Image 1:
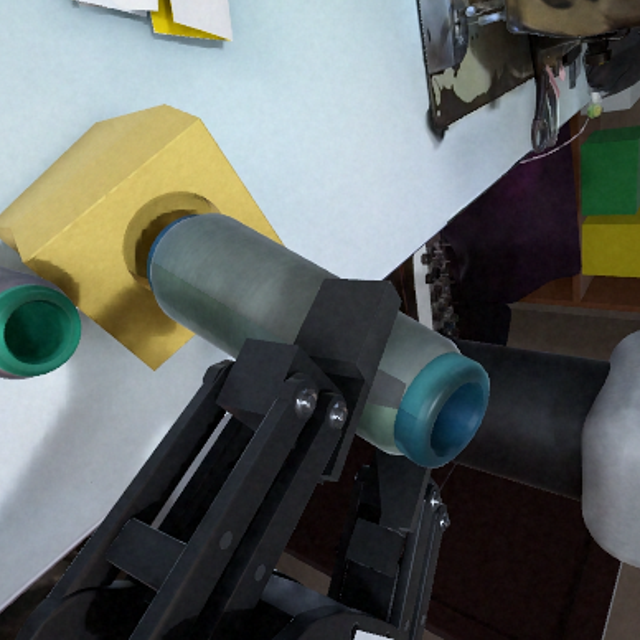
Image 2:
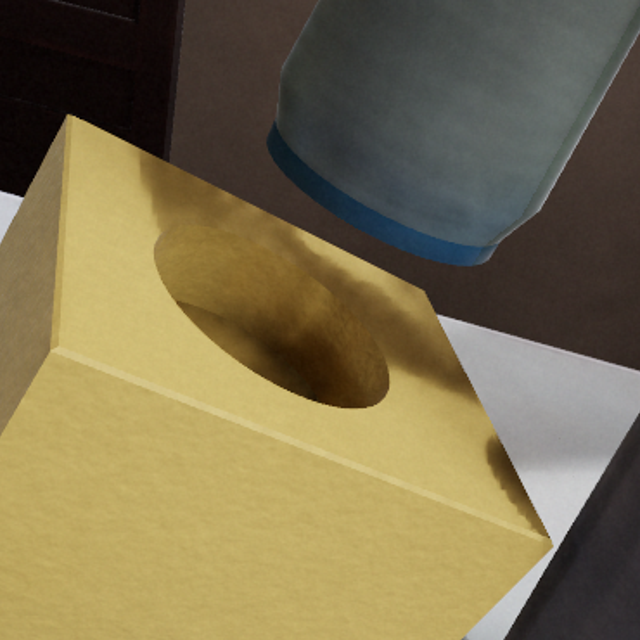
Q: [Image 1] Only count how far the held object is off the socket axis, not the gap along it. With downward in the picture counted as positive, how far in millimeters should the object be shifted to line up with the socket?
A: +2.6 mm
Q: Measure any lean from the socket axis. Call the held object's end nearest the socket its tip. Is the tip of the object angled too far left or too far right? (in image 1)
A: Too far left
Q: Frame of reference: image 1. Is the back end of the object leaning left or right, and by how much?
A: Right, 6°
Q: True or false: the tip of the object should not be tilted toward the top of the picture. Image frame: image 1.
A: False
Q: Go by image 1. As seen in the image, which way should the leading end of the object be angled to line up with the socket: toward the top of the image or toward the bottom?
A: top
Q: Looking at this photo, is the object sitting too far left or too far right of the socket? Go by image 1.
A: It's sitting too far left.
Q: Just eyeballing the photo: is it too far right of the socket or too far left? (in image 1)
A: It's too far left.
